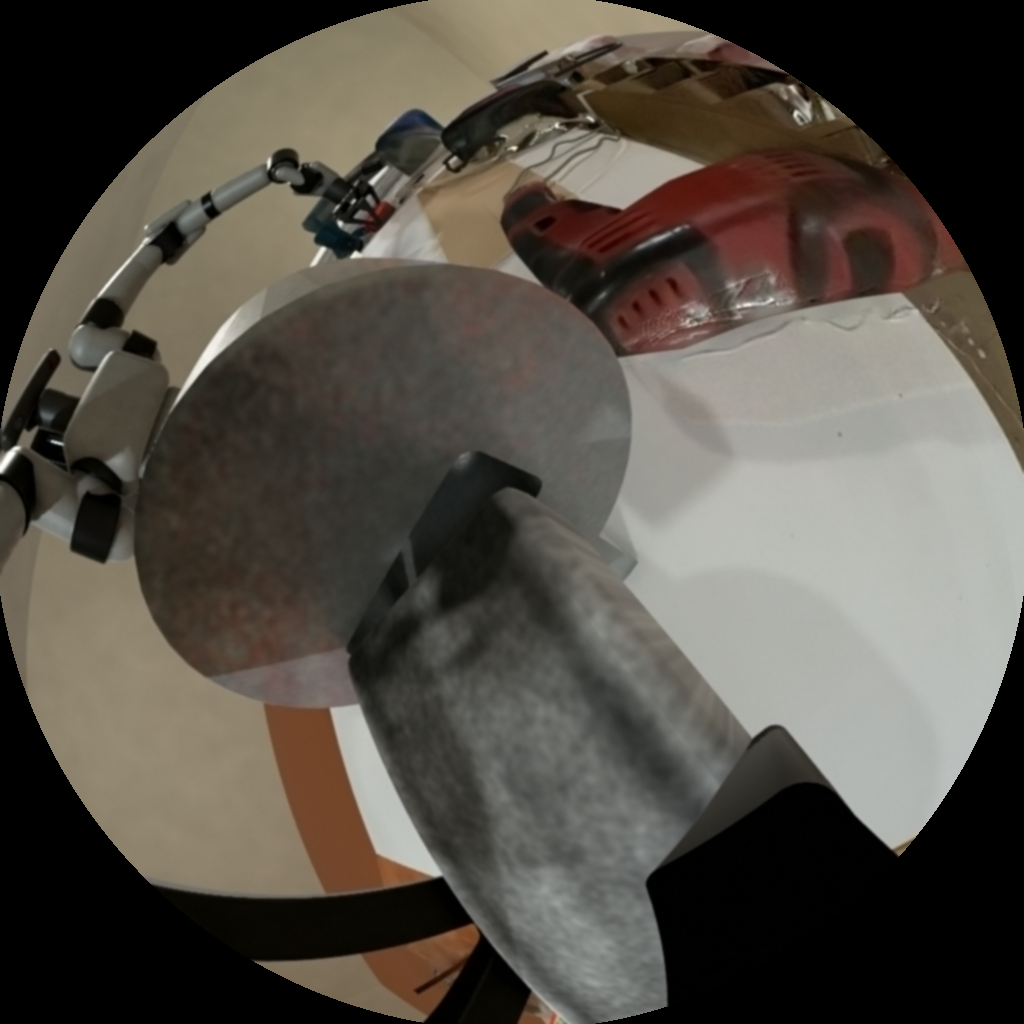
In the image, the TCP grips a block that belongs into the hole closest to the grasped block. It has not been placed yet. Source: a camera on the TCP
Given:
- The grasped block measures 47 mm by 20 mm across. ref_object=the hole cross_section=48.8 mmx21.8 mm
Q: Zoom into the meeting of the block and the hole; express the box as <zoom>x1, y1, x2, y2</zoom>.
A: <zoom>130, 340, 760, 970</zoom>
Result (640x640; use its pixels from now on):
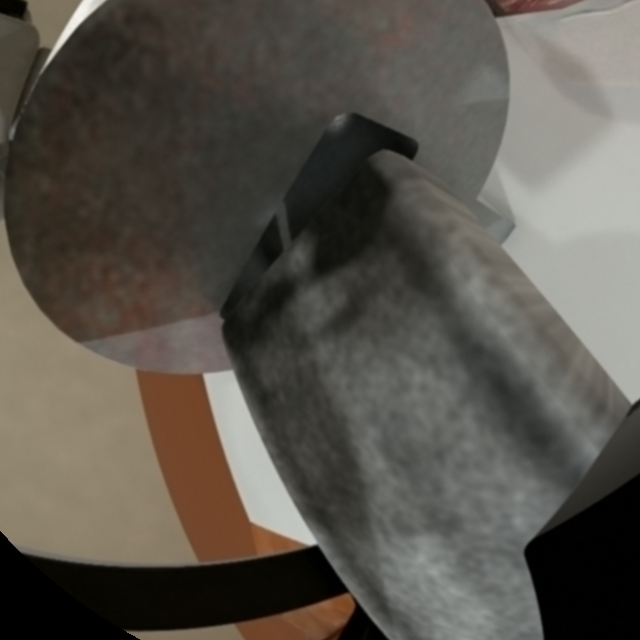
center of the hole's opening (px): [312, 238]
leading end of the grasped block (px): [321, 255]
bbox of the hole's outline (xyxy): [215, 106, 424, 321]
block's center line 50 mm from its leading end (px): [487, 518]
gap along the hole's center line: 4.2 mm
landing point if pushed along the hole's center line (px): [310, 238]
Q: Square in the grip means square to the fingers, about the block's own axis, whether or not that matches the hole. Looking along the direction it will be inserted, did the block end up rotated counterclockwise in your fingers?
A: No
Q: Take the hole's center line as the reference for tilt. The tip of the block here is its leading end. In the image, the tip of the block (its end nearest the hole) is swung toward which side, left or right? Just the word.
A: right
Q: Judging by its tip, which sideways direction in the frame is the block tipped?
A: Right
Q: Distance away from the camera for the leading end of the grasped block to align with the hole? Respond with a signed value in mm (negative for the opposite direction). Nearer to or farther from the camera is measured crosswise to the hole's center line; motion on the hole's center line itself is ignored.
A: 0.4
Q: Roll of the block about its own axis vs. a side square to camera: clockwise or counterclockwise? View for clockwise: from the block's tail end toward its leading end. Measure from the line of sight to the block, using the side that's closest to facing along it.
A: counterclockwise
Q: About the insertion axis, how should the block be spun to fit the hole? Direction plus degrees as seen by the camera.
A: CCW 7°
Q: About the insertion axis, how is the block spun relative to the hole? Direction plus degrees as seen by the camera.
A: CW 7°
